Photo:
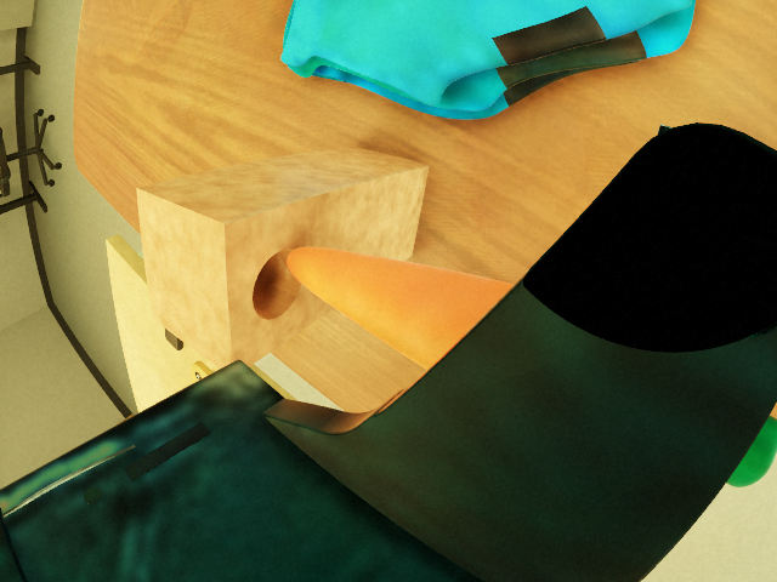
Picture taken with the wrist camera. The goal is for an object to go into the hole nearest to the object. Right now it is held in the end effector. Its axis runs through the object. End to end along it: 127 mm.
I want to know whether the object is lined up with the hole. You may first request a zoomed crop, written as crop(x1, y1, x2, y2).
crop(180, 160, 500, 480)
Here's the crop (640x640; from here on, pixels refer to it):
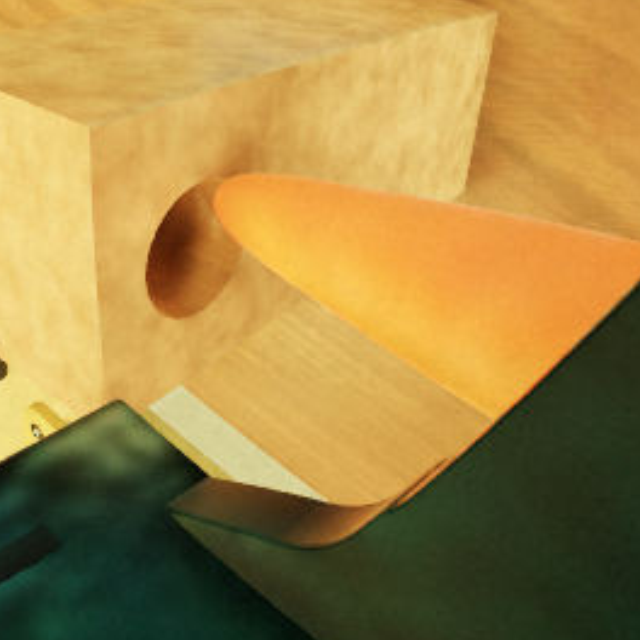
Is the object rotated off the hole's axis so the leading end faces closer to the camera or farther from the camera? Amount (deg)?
2.9 degrees closer
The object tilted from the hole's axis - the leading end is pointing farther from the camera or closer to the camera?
Closer
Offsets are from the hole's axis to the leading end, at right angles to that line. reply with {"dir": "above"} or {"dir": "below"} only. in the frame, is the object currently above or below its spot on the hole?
{"dir": "above"}
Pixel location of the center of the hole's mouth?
(199, 250)
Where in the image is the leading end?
(219, 194)
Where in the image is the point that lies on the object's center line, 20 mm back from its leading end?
(355, 250)
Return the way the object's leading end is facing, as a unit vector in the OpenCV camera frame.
[-0.88, -0.36, 0.31]
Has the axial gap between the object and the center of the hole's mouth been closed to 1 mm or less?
Yes
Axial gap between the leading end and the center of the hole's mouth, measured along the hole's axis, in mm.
0.0 mm
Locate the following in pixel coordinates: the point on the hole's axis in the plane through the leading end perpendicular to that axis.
(199, 250)
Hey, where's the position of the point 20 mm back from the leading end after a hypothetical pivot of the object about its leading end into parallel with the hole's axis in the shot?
(352, 250)
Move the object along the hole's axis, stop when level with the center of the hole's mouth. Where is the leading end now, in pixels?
(219, 194)
